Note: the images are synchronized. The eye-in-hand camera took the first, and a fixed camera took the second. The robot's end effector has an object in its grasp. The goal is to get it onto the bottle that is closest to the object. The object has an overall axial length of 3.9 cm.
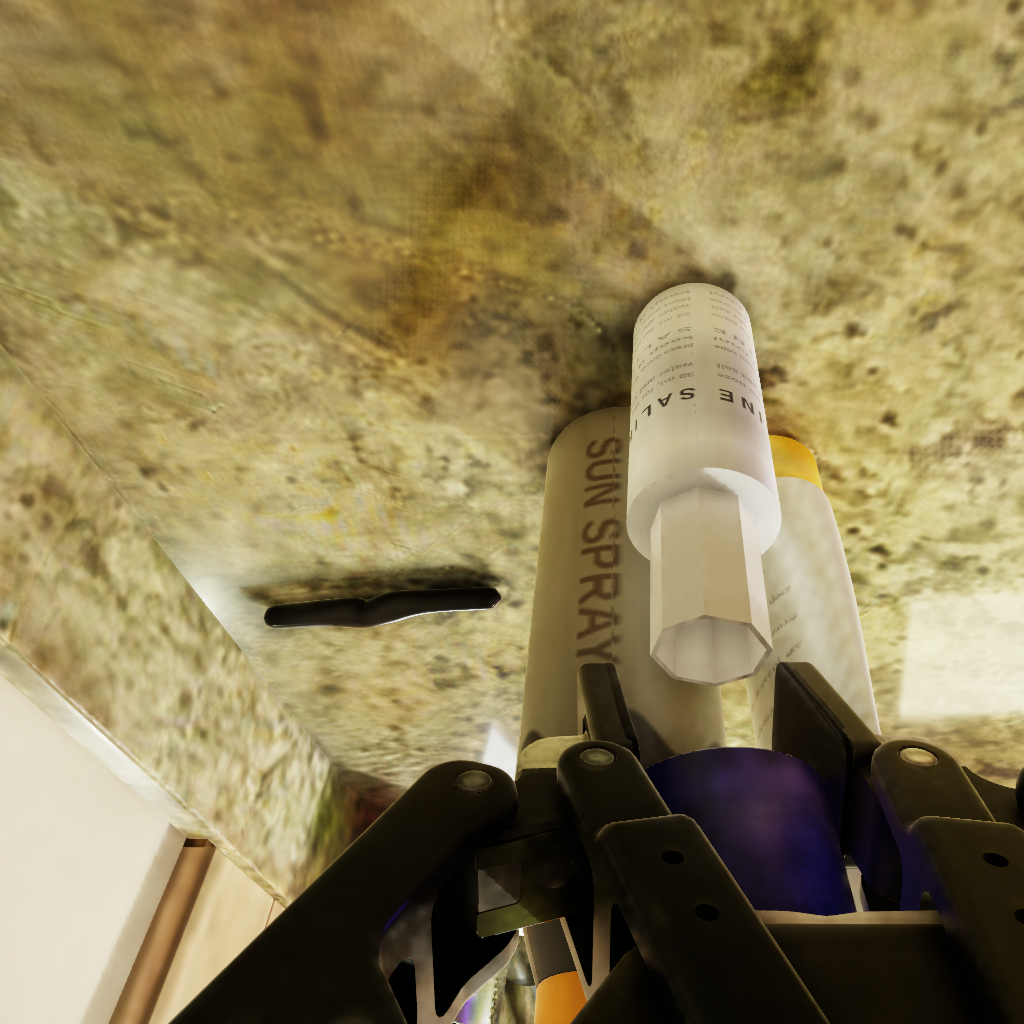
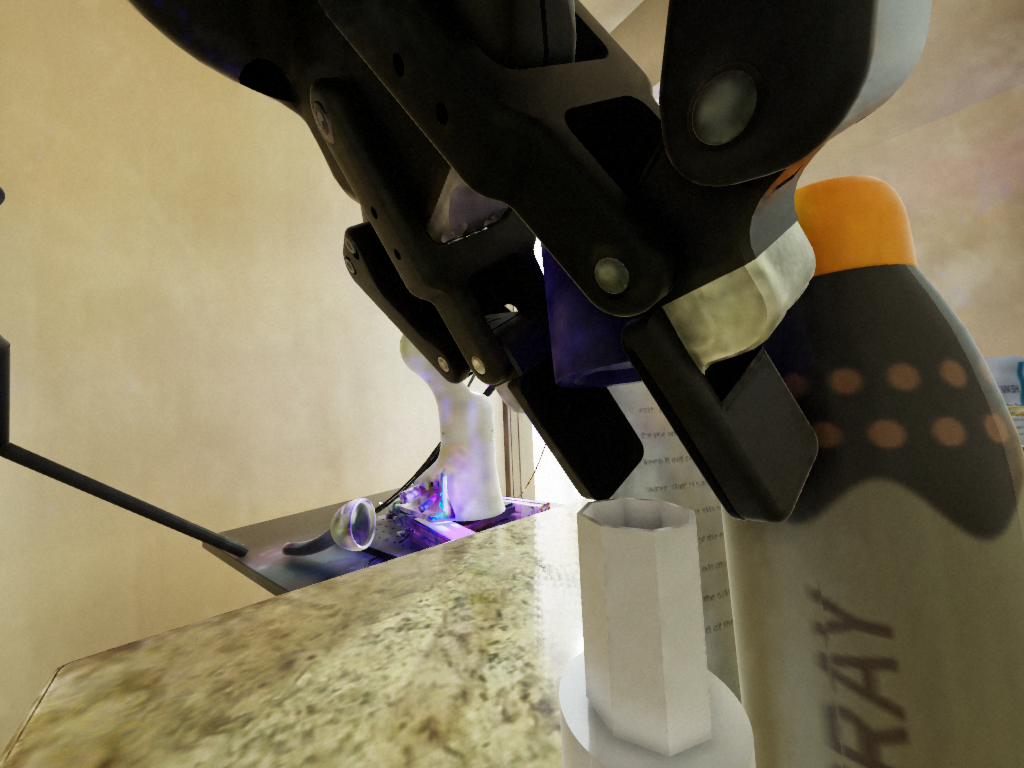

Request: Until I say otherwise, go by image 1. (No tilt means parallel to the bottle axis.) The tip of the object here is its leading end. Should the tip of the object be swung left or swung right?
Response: It should be swung right.

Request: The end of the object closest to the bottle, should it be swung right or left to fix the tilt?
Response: It should be swung right.

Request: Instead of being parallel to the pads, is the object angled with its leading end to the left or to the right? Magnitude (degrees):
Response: right, 1°

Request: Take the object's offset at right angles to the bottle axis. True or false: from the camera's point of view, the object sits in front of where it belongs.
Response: False

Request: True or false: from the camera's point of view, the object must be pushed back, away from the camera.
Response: False
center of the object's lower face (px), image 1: (720, 797)
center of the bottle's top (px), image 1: (710, 652)
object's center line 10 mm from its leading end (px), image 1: (730, 853)
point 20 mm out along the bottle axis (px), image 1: (715, 742)
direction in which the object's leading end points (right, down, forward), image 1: [0.02, -0.69, 0.73]
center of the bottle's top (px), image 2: (635, 511)
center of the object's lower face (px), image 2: (635, 374)
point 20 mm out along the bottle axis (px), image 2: (629, 414)
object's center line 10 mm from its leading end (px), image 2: (628, 330)
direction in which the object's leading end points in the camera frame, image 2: [0.10, 0.98, -0.16]
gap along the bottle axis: 29 mm
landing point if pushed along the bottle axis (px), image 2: (644, 508)
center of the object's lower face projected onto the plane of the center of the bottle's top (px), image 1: (711, 663)

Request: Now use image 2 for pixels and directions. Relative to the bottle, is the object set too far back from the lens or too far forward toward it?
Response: Too far back from the lens, 3 mm.
